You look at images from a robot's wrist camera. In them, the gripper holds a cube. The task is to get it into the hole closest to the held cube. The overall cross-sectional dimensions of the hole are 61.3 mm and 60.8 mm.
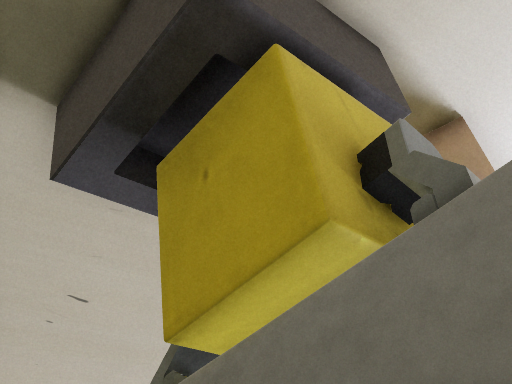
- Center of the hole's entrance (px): (233, 152)
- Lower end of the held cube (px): (279, 147)
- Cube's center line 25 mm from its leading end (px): (294, 204)
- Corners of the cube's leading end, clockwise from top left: (275, 40), (401, 129), (282, 223), (155, 165)
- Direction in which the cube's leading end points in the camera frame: [-0.15, -0.75, 0.65]
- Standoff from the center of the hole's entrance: 9.5 mm
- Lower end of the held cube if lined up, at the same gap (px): (236, 172)
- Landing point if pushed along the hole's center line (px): (274, 128)
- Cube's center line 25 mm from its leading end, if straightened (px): (295, 205)
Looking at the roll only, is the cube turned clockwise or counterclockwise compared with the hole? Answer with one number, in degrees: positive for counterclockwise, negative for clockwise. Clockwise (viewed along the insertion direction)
-1
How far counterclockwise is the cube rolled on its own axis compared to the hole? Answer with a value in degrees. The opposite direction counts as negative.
-1
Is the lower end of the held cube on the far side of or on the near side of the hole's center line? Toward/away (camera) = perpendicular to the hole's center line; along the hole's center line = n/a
Near side
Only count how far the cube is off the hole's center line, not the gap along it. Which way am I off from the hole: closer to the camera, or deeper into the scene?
Closer to the camera.
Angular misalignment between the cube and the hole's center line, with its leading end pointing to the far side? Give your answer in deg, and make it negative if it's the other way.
1
